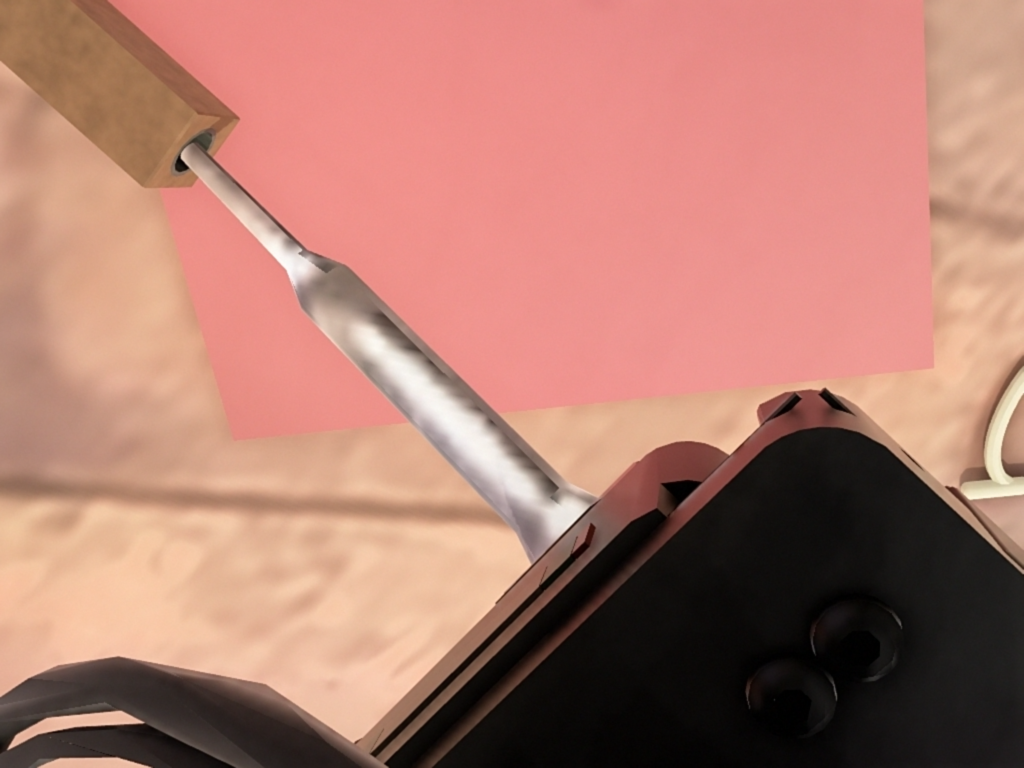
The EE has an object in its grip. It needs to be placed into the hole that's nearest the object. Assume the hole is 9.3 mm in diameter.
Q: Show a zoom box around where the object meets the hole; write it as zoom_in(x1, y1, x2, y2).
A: zoom_in(80, 70, 310, 300)
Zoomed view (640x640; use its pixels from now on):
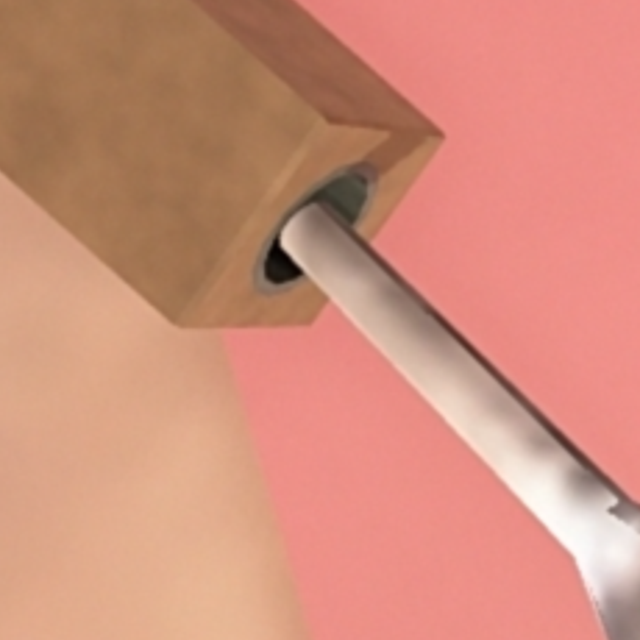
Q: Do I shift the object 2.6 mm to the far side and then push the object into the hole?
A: No. Tilt the object's tail end 4 degrees toward the top of the picture and 7 degrees to the far side, pivoting on its leading end. Then make that move, and push it straight in.
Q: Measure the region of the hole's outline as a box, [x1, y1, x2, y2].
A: [263, 172, 367, 285]
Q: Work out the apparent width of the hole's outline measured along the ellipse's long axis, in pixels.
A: 141 px
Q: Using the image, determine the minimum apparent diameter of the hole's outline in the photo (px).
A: 55 px
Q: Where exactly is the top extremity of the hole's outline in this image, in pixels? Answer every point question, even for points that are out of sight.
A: [364, 175]
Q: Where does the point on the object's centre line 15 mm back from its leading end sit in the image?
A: [464, 386]
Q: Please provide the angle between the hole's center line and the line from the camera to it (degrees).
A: 69 degrees
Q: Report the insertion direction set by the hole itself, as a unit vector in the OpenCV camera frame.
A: [-0.75, -0.66, 0.01]
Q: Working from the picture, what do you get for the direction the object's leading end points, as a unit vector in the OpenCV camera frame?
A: [-0.70, -0.70, 0.13]
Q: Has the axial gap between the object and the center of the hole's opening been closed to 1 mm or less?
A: yes
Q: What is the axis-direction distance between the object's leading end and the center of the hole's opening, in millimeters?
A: 0.4 mm
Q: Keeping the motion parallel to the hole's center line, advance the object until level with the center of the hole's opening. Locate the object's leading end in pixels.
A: [301, 221]
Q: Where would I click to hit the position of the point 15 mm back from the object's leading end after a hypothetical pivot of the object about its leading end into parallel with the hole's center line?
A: [483, 383]
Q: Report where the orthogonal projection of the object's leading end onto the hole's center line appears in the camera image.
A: [320, 233]
